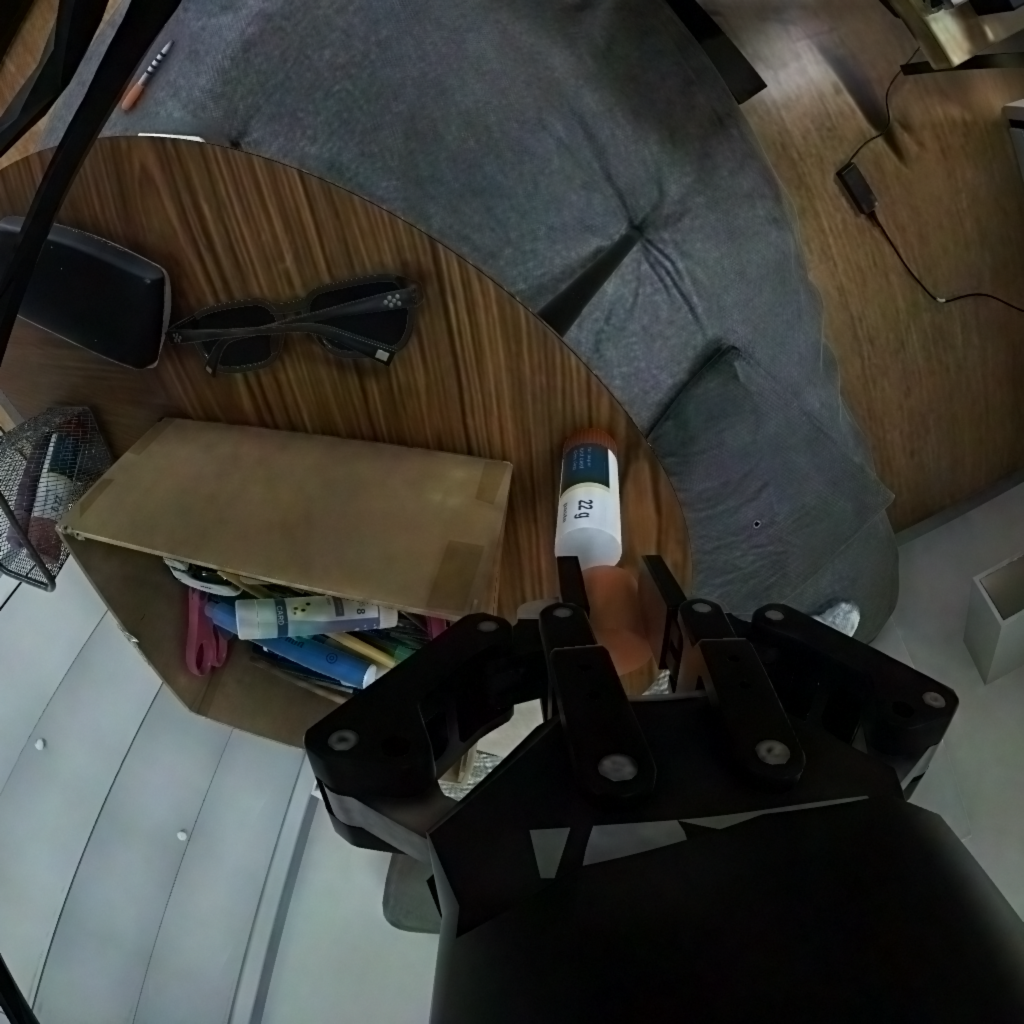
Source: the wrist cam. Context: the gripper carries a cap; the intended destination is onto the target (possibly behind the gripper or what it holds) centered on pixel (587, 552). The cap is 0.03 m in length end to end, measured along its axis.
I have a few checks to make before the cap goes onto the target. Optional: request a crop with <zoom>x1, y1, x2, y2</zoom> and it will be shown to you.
<zoom>470, 480, 720, 730</zoom>
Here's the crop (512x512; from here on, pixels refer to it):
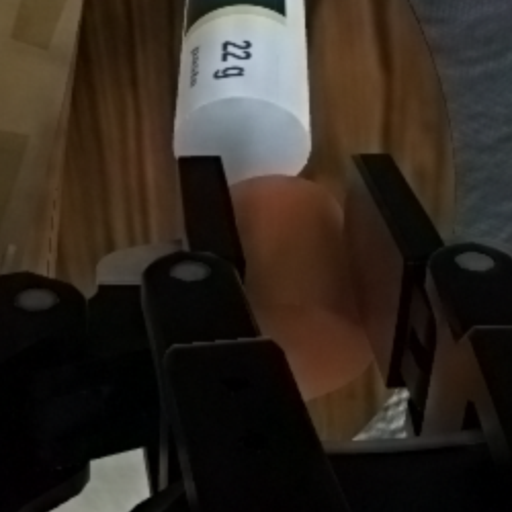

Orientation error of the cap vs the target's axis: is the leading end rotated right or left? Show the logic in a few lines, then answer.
Leading end at (267, 233)
20 mm back along its center line: (281, 315)
If it were straight, that would be at (266, 324)
The difference has a component of 14.6 px right
At about 6.04 px/mm, that's 14.6 / 6.04 = 2.4 mm
Its back end leans asin(2.4 / 20) = 7° that way, so its leading end points left
=> left

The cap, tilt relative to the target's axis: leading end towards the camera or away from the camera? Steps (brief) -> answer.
If it were straight, the cap would be seen about 49° from end-on
It's seen about 43° from end-on
Its back end leans 49 - 43 = 6° towards the camera, so its leading end points away from the camera
=> away
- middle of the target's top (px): (241, 148)
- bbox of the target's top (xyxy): [173, 97, 311, 195]
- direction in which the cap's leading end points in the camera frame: [0.02, -0.55, 0.83]
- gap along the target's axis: 22.6 mm
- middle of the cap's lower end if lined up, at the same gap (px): (238, 236)
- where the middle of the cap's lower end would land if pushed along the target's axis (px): (268, 144)
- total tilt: 9°
